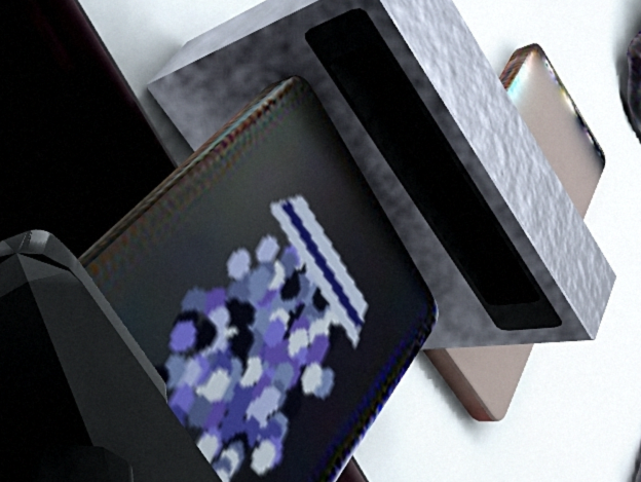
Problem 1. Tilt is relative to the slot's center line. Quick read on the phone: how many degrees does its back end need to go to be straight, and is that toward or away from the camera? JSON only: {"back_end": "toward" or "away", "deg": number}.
{"back_end": "away", "deg": 4}

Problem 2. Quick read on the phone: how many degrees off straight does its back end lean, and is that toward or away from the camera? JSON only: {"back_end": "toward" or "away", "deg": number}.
{"back_end": "toward", "deg": 4}

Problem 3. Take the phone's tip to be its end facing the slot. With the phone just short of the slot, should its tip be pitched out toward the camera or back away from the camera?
Out toward the camera

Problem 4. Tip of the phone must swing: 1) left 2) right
1

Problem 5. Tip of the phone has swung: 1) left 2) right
2

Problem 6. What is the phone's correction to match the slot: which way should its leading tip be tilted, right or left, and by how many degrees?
Left, 5 degrees

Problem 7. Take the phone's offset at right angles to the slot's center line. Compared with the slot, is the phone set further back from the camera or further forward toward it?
Further back

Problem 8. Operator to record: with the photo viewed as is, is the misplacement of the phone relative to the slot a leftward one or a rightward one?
Leftward

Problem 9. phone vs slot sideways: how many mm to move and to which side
14.1 mm, right
